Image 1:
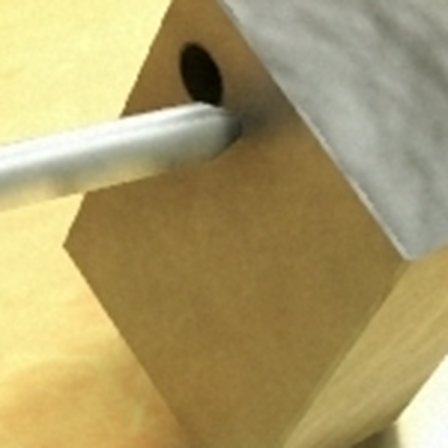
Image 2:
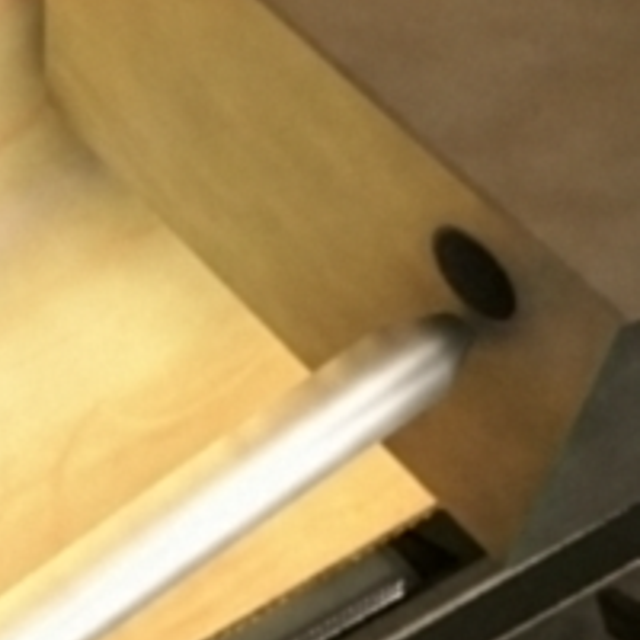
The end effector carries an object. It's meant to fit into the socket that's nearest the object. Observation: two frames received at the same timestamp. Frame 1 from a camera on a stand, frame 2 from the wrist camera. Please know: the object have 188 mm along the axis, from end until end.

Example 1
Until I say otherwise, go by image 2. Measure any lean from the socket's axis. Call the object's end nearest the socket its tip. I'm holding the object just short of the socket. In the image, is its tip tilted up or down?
Up

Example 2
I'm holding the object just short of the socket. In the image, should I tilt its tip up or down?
Down

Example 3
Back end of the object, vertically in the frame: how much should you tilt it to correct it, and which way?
6°, up

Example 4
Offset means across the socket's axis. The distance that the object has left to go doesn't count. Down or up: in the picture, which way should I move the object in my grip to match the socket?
up

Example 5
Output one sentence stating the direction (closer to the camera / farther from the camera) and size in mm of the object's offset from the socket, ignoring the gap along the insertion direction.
The object is 6.4 mm farther from the camera.

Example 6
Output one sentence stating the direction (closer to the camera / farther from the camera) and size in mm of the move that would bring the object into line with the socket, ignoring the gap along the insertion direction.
Move it 6.4 mm closer to the camera.

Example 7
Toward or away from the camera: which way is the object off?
Away from the camera

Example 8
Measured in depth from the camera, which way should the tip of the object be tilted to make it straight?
Toward the camera

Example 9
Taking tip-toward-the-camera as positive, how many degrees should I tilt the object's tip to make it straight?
7 degrees
